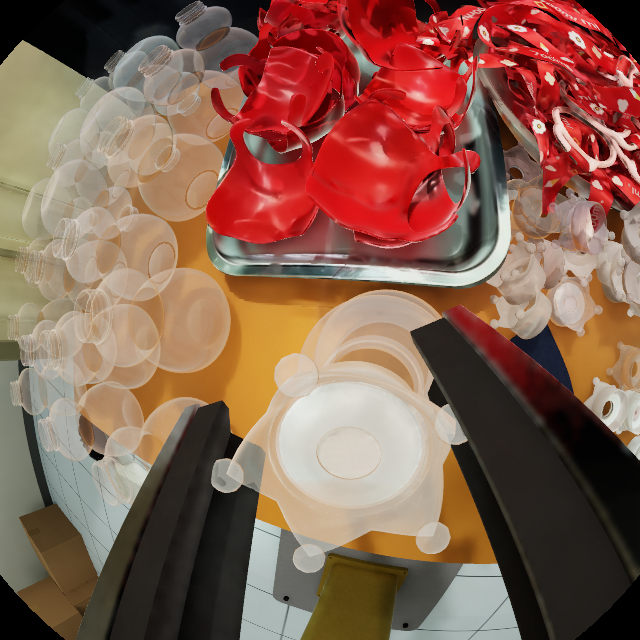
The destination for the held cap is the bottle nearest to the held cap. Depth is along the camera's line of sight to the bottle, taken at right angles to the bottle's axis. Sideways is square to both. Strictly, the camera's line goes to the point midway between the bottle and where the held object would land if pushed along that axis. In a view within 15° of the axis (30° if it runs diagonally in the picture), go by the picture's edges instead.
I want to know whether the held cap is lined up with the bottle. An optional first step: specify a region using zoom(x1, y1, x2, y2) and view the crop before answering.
zoom(230, 300, 500, 570)
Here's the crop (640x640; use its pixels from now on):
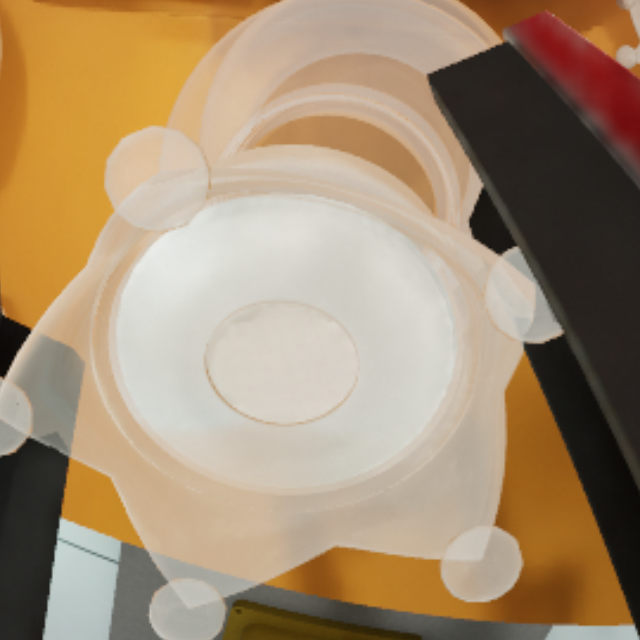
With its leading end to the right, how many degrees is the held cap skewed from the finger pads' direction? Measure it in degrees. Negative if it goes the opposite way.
+1.7
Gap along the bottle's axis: 18.7 mm
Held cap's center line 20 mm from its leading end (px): (276, 396)
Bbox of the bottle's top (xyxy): [200, 102, 451, 347]
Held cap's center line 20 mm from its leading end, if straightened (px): (253, 377)
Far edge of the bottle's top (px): (267, 334)
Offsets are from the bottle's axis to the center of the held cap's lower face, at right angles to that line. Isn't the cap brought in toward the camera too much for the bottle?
No
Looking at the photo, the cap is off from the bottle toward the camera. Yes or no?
No
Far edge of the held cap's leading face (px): (225, 420)
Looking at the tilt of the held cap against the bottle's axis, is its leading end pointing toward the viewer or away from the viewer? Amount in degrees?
2.3° toward
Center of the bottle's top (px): (323, 230)
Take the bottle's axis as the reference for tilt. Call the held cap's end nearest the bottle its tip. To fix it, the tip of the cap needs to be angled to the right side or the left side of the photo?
It needs to be angled to the right side.
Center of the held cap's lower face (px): (292, 304)
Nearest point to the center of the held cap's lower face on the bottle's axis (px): (302, 267)
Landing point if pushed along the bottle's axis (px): (314, 260)
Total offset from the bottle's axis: 4.7 mm
